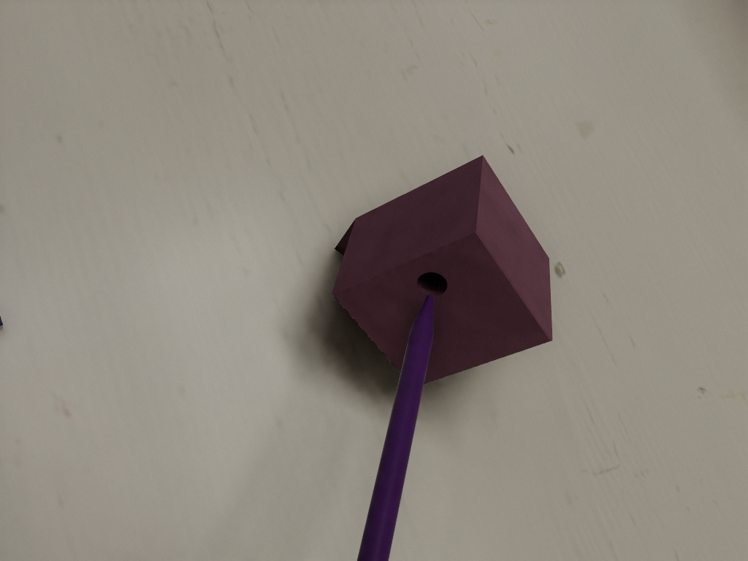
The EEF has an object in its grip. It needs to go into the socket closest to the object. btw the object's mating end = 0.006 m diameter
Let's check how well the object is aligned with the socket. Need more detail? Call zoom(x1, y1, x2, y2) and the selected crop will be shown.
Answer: zoom(340, 250, 470, 380)
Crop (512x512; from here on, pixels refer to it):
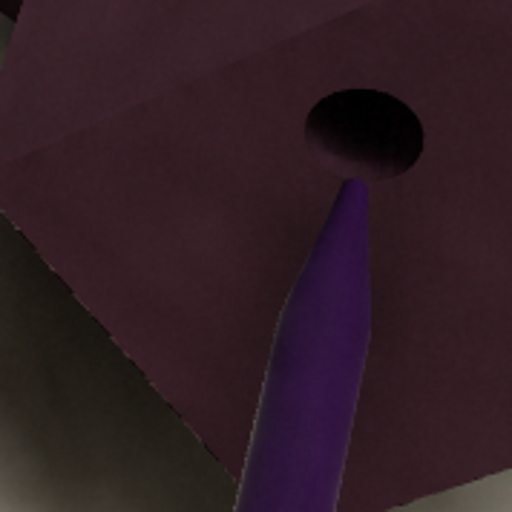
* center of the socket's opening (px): (363, 135)
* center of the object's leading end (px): (355, 184)
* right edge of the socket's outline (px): (423, 145)
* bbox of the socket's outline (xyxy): [304, 88, 423, 181]
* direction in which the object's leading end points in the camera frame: [0.21, -0.69, 0.69]
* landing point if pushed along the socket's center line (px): (361, 142)
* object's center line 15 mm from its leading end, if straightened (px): (331, 337)
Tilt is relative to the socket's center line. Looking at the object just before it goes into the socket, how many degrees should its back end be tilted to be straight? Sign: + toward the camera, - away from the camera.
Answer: +5°
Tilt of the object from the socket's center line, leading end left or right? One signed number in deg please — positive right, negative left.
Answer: 2
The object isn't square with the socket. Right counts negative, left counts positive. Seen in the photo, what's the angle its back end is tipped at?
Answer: 2°
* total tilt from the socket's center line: 6 degrees
